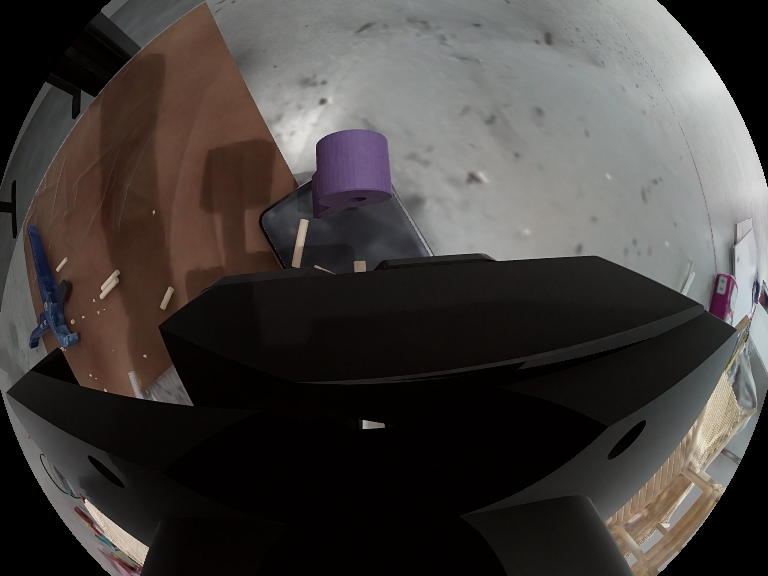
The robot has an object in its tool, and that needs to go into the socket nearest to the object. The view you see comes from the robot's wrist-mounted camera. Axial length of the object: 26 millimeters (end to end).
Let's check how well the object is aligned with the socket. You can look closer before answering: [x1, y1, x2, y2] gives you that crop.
[280, 170, 420, 310]
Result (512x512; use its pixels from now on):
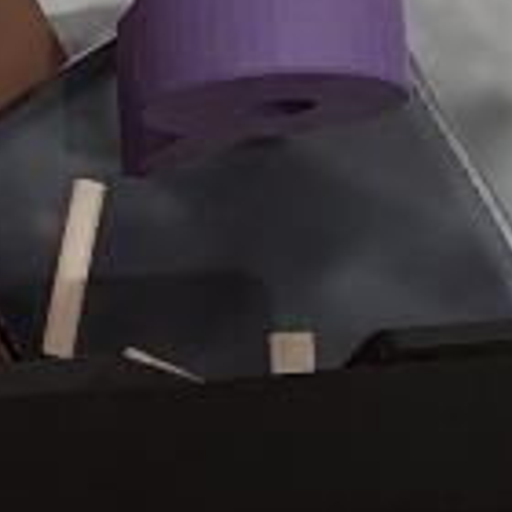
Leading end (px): [290, 332]
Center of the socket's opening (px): [275, 108]
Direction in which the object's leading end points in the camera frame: [-0.08, -0.99, -0.10]
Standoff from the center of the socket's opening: 26 mm
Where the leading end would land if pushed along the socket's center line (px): [273, 105]
